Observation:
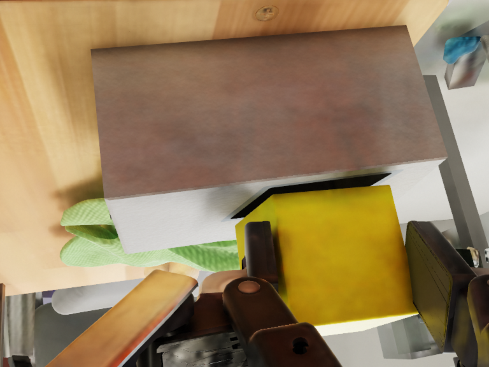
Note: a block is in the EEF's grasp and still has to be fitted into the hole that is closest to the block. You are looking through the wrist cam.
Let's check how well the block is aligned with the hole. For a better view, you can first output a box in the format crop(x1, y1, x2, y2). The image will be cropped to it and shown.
crop(160, 70, 430, 340)
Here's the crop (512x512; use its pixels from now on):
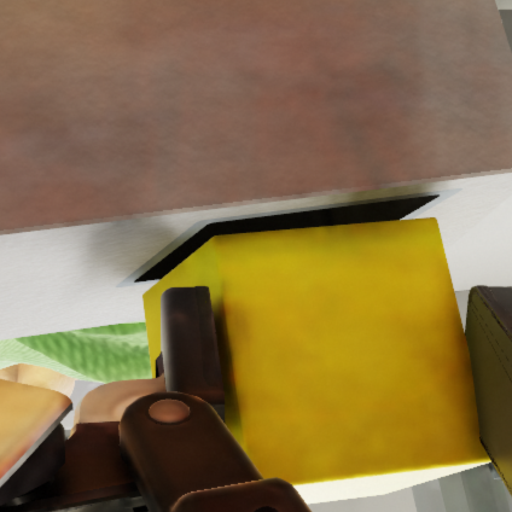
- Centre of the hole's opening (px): (279, 240)
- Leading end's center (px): (282, 257)
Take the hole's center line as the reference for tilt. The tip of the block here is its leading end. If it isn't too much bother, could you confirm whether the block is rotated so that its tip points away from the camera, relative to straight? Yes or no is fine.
Yes
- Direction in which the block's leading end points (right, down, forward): [-0.13, -0.92, 0.38]
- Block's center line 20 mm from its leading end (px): (303, 366)
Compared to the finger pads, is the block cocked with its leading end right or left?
Left
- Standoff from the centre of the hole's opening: 2.6 mm
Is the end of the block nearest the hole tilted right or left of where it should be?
right
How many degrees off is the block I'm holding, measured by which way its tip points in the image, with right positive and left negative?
2°
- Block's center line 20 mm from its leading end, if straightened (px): (306, 367)
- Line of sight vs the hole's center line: 74°
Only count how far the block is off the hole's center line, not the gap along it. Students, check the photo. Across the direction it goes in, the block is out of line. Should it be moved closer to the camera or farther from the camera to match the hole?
Closer
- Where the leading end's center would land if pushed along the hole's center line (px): (279, 243)
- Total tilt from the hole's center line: 4°
